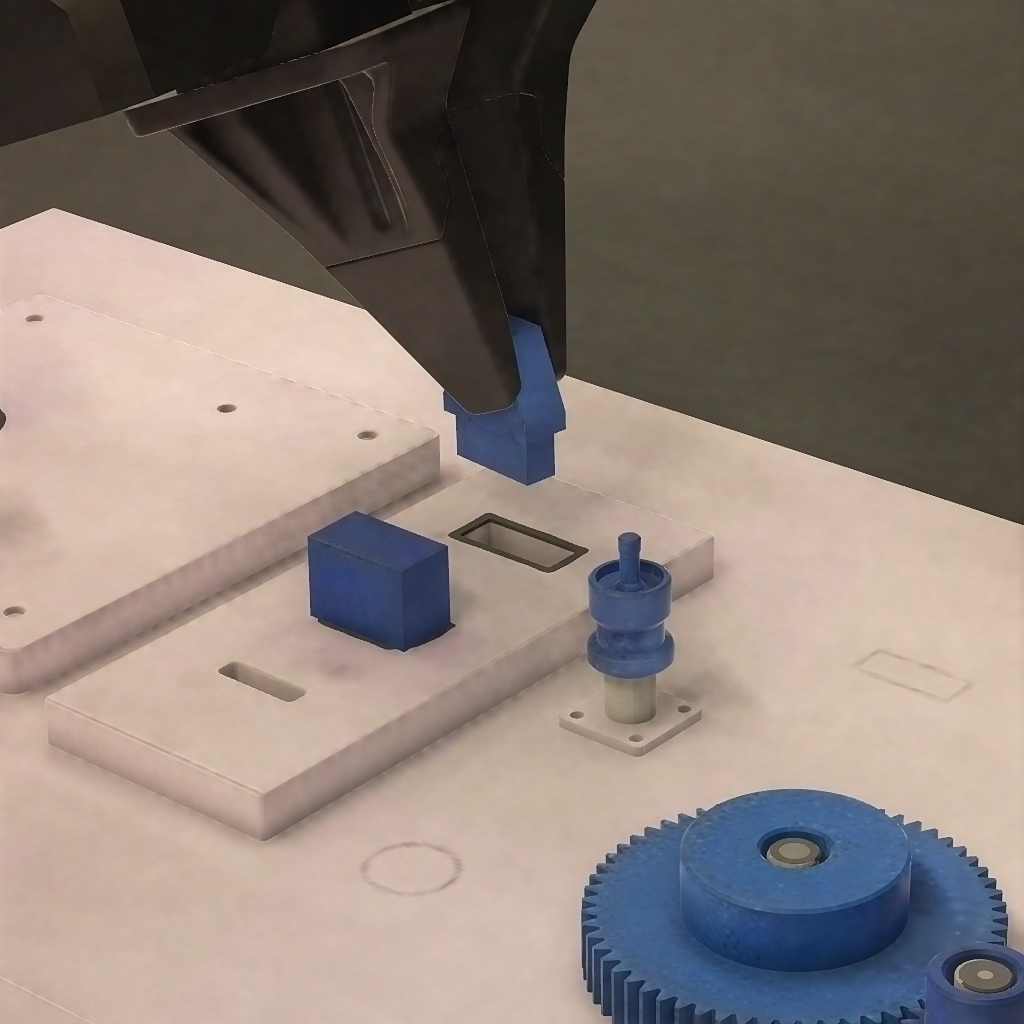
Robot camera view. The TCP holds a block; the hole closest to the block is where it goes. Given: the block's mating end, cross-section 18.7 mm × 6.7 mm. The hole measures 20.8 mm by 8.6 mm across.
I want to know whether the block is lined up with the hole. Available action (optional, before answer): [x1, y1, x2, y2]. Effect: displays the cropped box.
[390, 370, 630, 610]
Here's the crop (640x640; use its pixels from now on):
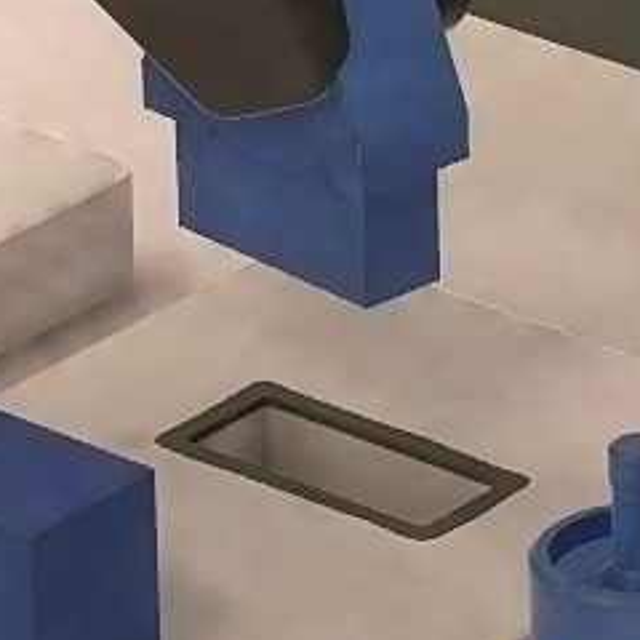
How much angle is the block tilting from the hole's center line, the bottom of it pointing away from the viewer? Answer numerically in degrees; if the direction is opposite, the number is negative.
-1
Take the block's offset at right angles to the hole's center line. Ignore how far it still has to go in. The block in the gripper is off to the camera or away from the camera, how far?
Away from the camera, 2.0 mm.
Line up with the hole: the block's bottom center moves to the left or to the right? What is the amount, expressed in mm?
right, 2.1 mm
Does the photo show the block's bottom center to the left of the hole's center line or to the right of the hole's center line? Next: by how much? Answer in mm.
left, 2.1 mm
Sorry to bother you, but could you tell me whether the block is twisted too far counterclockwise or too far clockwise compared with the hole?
Clockwise
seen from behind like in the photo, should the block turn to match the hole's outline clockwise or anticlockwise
anticlockwise
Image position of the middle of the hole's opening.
[343, 460]
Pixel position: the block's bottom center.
[308, 253]
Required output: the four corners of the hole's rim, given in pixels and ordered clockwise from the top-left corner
[182, 439], [266, 394], [506, 481], [423, 528]
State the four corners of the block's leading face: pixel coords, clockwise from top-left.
[177, 225], [251, 196], [441, 280], [367, 310]
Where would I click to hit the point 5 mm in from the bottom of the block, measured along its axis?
[306, 183]
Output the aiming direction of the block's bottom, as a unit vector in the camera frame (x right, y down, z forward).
[0.02, 0.90, 0.43]
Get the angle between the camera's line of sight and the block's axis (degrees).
65 degrees
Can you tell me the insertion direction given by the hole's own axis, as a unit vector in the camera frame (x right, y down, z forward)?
[0.02, 0.90, 0.44]
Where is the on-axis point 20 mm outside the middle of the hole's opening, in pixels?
[339, 186]
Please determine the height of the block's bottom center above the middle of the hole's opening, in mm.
14.3 mm
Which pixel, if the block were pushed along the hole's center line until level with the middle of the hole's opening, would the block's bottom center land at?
[312, 447]
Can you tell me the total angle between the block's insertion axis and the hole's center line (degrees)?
1 degree
